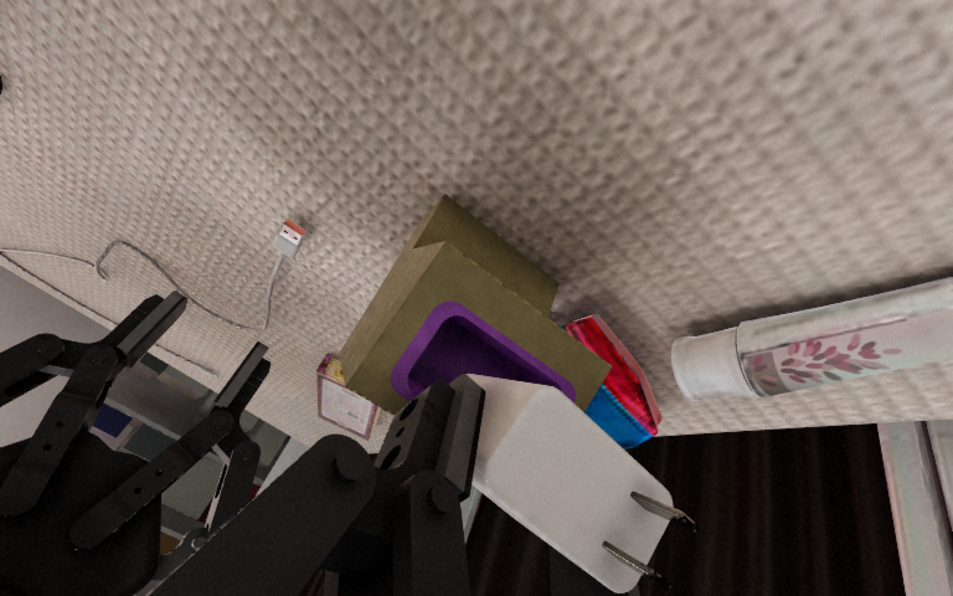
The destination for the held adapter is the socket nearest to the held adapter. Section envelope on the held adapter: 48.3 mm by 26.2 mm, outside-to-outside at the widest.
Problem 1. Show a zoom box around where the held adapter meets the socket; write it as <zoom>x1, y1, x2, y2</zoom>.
<zoom>190, 86, 700, 596</zoom>
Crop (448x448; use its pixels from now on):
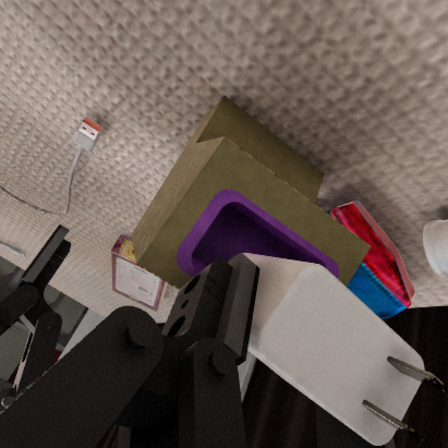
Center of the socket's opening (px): [262, 265]
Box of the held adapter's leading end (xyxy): [194, 246, 332, 387]
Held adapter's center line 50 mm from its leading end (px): [351, 357]
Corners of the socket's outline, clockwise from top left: [230, 195], [332, 268], [293, 331], [184, 262]
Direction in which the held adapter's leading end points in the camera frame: [-0.38, 0.09, 0.92]
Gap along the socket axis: 5.5 mm
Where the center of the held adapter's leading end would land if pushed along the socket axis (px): [262, 312]
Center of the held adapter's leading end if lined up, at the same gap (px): [268, 269]

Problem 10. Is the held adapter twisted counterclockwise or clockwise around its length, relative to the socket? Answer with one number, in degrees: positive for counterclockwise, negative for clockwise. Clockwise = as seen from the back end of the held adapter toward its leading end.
-7

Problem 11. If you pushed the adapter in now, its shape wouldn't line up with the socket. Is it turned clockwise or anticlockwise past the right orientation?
It's turned clockwise past it.

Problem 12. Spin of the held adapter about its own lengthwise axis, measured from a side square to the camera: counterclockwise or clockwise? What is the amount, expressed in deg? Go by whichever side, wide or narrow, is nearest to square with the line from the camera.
Clockwise, 13 deg

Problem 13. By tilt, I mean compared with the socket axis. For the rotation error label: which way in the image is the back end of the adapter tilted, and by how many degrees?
Right, 5°

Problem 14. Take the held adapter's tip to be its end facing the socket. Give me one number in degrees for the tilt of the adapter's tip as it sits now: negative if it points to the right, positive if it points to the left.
+5°

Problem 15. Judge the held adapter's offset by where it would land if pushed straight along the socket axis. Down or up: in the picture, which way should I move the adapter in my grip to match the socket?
up

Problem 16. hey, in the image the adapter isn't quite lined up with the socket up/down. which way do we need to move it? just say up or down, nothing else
up

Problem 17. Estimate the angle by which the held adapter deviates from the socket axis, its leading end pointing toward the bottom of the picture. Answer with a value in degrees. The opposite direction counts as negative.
8

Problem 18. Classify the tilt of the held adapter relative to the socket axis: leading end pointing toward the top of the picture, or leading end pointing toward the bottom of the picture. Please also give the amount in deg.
Down, 8 deg

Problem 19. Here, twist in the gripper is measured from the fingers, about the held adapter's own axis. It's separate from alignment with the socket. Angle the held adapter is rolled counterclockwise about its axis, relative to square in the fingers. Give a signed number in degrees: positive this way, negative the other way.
0

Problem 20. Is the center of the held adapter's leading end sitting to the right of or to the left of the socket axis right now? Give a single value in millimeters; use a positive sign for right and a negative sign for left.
0.0
